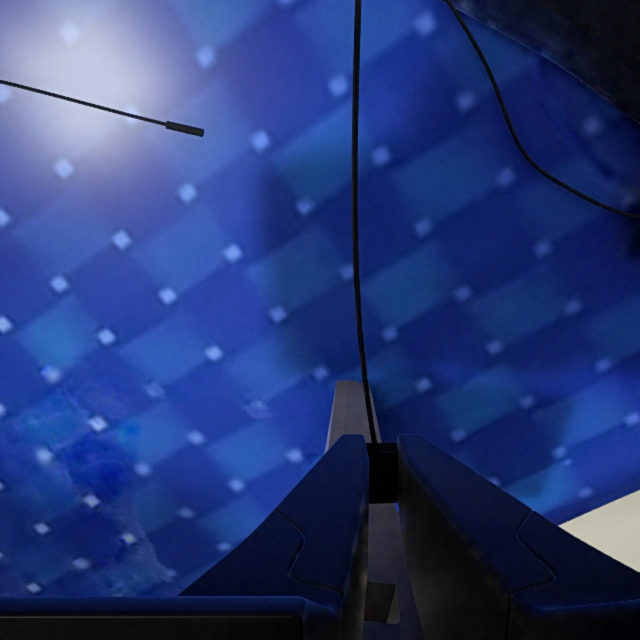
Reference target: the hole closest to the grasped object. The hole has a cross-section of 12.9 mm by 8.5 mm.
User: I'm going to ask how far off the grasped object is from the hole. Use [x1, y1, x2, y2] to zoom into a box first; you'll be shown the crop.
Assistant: [250, 280, 610, 640]
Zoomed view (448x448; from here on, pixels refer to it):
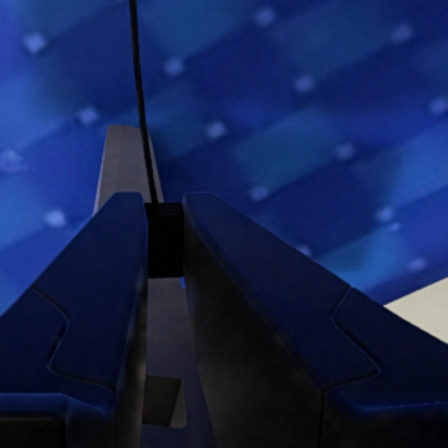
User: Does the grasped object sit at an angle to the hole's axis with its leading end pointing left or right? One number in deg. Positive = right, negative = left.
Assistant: 10
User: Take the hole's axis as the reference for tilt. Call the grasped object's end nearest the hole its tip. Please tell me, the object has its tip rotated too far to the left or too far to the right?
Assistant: Too far to the right.
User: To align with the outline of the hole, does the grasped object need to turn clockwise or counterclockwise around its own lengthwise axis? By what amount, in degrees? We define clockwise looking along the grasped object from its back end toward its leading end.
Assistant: clockwise, 2°
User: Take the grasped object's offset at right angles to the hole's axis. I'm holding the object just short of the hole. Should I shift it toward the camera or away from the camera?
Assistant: I should shift it toward the camera.
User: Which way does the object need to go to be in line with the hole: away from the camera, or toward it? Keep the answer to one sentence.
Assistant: It needs to go toward the camera.
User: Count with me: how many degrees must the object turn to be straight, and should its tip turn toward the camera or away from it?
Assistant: 3 degrees, away from the camera.
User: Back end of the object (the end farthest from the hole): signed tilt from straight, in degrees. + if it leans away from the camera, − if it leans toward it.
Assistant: 3°
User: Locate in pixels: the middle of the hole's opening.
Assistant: (141, 398)
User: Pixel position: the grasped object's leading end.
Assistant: (161, 273)
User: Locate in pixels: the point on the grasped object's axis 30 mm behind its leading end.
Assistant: (165, 85)
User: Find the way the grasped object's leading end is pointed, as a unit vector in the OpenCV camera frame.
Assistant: [0.02, 0.94, 0.33]
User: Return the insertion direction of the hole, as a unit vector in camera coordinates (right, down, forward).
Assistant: [-0.13, 0.90, 0.42]
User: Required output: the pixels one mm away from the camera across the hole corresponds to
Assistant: 5.7
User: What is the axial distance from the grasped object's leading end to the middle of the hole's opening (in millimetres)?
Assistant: 16.0 mm
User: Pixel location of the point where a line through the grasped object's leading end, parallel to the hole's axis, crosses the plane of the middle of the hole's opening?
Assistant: (143, 351)
